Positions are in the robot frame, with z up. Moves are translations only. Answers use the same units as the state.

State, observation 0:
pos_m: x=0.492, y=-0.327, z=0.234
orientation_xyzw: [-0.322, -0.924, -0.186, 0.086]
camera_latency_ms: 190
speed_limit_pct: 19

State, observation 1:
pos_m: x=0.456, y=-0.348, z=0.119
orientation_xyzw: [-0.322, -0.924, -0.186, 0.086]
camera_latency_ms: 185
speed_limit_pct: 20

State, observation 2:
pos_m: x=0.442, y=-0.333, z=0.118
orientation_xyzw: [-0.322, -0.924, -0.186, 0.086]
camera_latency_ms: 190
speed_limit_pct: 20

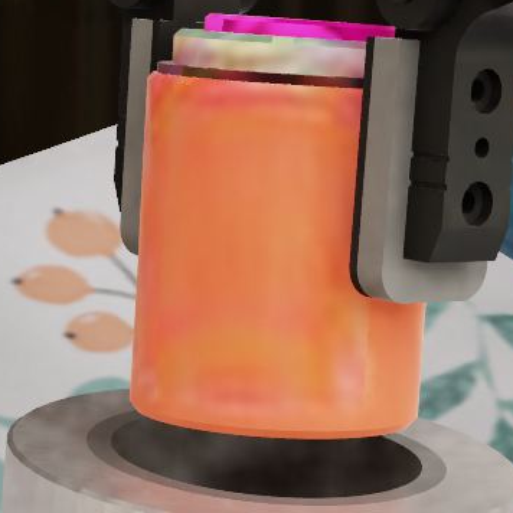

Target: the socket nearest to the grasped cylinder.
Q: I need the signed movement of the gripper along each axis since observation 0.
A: x=-0.050, y=-0.006, z=-0.116
